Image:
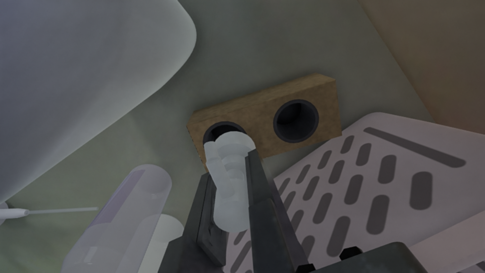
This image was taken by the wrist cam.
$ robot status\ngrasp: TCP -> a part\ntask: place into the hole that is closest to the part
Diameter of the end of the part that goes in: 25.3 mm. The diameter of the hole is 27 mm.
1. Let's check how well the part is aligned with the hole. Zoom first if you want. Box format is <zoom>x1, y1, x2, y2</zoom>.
<zoom>130, 50, 330, 250</zoom>
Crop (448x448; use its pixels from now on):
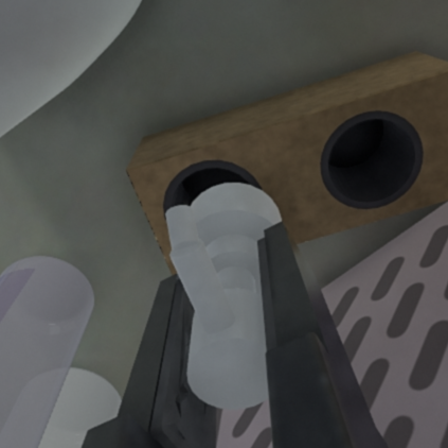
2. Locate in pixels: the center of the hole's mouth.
(215, 209)
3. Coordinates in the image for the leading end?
(233, 226)
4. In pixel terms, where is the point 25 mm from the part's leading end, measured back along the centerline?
(233, 279)
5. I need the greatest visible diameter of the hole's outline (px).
87
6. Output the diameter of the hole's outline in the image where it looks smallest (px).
80
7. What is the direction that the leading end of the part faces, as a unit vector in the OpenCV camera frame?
[-0.03, -0.39, 0.92]
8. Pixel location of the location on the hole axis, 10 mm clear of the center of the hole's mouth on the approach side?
(214, 224)
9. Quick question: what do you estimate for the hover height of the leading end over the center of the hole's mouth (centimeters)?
2.3
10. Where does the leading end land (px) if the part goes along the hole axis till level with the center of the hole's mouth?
(232, 191)
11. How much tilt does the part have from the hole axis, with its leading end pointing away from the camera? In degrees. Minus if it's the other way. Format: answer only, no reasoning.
1
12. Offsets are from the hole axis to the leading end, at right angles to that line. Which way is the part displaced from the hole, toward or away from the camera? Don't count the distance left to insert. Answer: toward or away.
toward
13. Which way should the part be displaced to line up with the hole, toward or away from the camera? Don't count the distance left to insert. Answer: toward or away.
away
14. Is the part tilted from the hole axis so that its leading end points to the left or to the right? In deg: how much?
1° right
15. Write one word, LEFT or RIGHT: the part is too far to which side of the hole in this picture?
RIGHT
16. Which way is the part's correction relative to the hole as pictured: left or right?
Left
